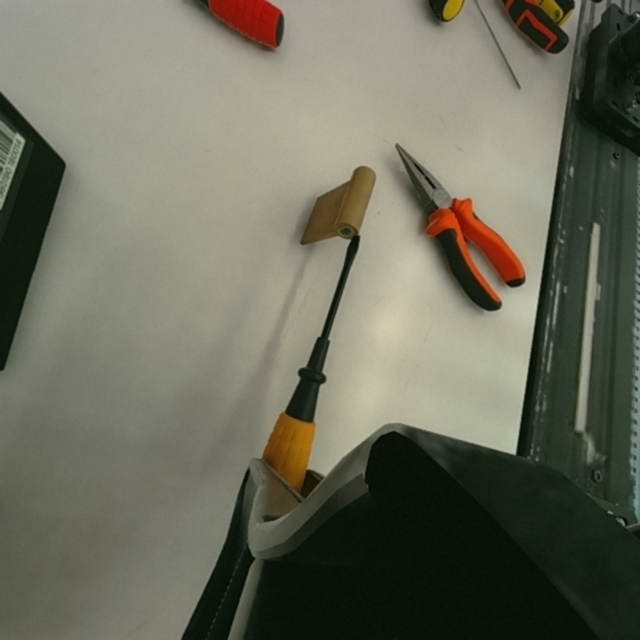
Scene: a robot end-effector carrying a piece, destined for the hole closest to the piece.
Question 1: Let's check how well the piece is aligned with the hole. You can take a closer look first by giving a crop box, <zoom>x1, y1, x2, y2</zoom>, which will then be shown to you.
<zoom>300, 210, 400, 310</zoom>
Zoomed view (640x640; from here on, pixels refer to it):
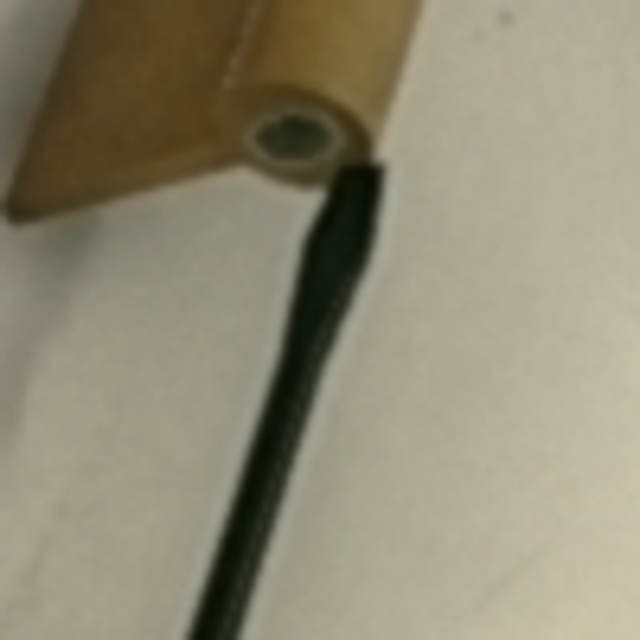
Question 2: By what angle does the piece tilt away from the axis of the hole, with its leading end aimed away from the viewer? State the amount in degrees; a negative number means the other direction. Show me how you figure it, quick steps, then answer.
Leading end at (363, 166)
30 mm back along its center line: (275, 443)
If it were straight, that would be at (275, 443)
The difference has a component of 0.1 px toward the viewer
At about 4.68 px/mm, that's 0.1 / 4.68 = 0.0 mm
Its back end leans asin(0.0 / 30) = 0° that way
Answer: 0
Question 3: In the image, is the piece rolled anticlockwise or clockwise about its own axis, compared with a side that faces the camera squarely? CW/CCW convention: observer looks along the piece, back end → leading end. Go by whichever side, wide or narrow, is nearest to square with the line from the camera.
Anticlockwise
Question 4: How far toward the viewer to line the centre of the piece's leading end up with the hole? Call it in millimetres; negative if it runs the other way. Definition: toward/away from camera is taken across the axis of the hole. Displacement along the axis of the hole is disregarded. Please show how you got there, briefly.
Leading end at (363, 166), hole at (294, 138)
Gap along the axis ≈ 1.7 mm
Pushed straight in, it lands at (368, 151)
Its miss has a component of 11.0 px toward the viewer
Scale that way ≈ 6.42 px/mm
Offset = 11.0 / 6.42 = 1.7 mm
Answer: -1.7
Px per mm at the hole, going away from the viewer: 6.3
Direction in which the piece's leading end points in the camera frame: [0.31, -0.92, 0.24]
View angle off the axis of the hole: 55°
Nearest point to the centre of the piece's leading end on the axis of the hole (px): (289, 153)
